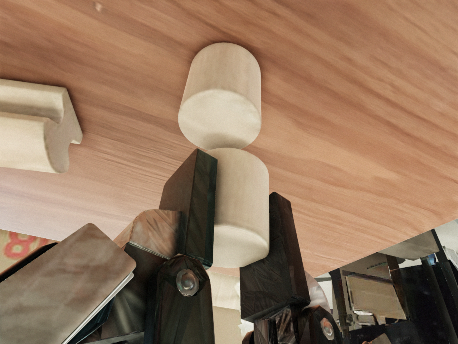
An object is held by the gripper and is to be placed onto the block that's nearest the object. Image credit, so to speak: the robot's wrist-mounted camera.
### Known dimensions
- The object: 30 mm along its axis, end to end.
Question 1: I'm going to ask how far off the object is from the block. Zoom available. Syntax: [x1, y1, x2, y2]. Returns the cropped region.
[90, 30, 320, 260]
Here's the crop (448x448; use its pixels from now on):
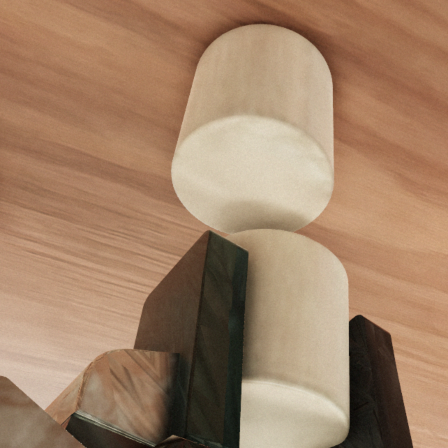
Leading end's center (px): (272, 281)
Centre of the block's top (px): (252, 185)
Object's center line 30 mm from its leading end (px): (256, 427)
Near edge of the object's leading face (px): (278, 226)
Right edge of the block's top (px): (333, 192)
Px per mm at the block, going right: 5.7
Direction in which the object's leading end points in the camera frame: [0.08, -0.75, 0.65]
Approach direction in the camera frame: [0.05, -0.79, 0.61]
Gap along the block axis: 8.3 mm
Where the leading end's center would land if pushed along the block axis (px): (274, 248)
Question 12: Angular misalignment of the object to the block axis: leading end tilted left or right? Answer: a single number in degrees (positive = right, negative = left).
2
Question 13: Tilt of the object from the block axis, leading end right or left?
Right
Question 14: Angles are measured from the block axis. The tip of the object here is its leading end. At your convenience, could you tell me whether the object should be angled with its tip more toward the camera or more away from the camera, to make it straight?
Toward
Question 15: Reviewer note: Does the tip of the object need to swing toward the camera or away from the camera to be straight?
The tip needs to swing 3° toward the camera.
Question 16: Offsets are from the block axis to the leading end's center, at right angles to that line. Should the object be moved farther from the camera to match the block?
No
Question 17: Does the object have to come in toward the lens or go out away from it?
in
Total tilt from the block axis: 4 degrees
